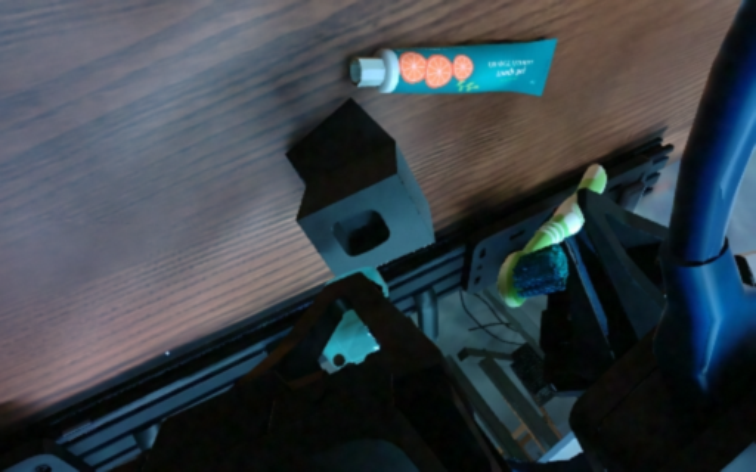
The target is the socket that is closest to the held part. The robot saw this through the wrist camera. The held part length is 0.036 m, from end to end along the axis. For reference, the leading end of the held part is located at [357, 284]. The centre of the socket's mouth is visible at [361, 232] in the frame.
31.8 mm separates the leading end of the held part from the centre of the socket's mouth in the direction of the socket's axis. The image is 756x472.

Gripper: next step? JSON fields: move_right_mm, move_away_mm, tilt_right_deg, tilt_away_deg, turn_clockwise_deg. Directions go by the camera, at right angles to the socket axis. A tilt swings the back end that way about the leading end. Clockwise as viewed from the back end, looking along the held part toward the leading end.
{"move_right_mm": 0.2, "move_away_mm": -4.7, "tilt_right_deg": -1, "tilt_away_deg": 0, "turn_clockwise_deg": 0}
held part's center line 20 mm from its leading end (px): [355, 318]
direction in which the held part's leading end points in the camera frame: [0.00, -0.52, 0.86]
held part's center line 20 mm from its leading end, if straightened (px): [354, 318]
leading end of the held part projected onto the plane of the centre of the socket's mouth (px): [360, 241]
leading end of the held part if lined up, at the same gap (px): [358, 275]
